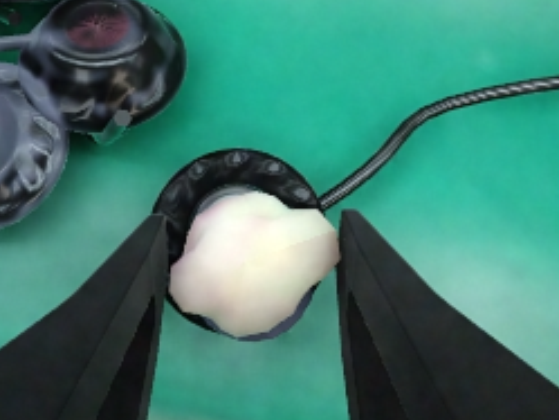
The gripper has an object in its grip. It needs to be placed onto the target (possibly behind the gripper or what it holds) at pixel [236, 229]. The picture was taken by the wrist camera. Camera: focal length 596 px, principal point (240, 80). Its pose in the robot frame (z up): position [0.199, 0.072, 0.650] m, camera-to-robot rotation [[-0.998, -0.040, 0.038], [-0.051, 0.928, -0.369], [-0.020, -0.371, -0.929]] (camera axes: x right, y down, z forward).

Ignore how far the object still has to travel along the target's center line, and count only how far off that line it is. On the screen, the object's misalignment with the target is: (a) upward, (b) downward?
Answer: (b) downward

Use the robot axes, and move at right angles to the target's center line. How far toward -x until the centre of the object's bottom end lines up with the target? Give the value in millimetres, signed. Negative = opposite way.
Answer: -3.5

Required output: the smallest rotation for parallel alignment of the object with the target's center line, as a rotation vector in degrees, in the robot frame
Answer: [0, 0, 0]

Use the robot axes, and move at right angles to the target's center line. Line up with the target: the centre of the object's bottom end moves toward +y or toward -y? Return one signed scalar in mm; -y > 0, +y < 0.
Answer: 8.6

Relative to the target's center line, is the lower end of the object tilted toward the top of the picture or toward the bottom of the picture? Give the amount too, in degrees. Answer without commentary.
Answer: 0.5° down

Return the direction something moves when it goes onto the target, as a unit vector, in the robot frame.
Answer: [0.00, 0.00, -1.00]

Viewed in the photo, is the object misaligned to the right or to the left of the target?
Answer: Right

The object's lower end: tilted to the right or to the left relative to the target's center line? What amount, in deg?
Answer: 0.2° right

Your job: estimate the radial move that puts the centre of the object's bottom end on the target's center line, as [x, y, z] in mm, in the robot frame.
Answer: [3.5, -8.6, 0.0]

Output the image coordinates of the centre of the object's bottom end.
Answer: (251, 273)

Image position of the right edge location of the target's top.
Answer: (281, 228)

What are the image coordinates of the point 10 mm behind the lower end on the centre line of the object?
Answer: (250, 269)

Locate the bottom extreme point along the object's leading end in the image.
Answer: (251, 342)

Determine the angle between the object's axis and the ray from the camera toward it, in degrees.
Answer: 4.4

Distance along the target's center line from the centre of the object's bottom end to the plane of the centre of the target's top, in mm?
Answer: Can't tell exactly from nearly end-on: probably 0 to 7 mm. A look from the side would help.

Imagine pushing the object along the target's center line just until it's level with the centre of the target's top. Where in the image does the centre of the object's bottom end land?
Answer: (251, 273)

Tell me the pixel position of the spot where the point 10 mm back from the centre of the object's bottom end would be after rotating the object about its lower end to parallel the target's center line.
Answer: (251, 269)

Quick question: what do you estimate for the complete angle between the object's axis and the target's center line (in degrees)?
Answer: 0.5
